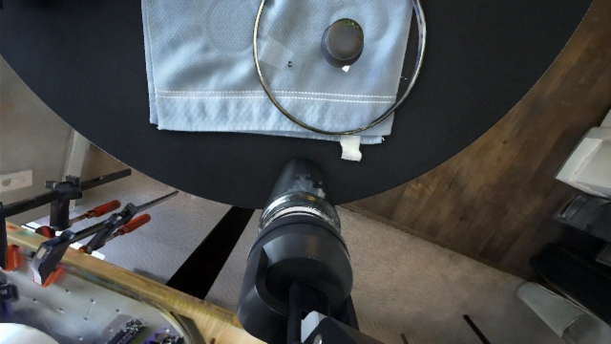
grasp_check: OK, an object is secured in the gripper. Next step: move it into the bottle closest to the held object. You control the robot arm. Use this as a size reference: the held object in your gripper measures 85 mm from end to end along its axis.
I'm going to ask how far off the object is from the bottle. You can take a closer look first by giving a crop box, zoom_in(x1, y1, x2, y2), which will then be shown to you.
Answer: zoom_in(230, 170, 370, 310)
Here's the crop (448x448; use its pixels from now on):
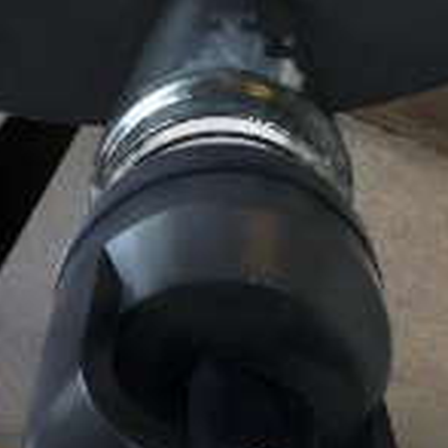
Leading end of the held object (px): [218, 243]
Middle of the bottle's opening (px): [220, 229]
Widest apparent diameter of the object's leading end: 243 px
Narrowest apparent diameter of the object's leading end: 218 px
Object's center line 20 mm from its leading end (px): [219, 288]
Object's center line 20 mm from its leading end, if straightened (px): [216, 288]
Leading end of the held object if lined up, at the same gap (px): [218, 253]
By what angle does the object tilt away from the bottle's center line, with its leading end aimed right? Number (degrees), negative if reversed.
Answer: -2.0
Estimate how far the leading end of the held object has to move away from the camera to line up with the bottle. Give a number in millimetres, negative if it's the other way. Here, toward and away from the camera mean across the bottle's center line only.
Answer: +3
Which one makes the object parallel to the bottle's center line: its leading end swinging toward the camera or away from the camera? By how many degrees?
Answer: Toward, 0.1 degrees
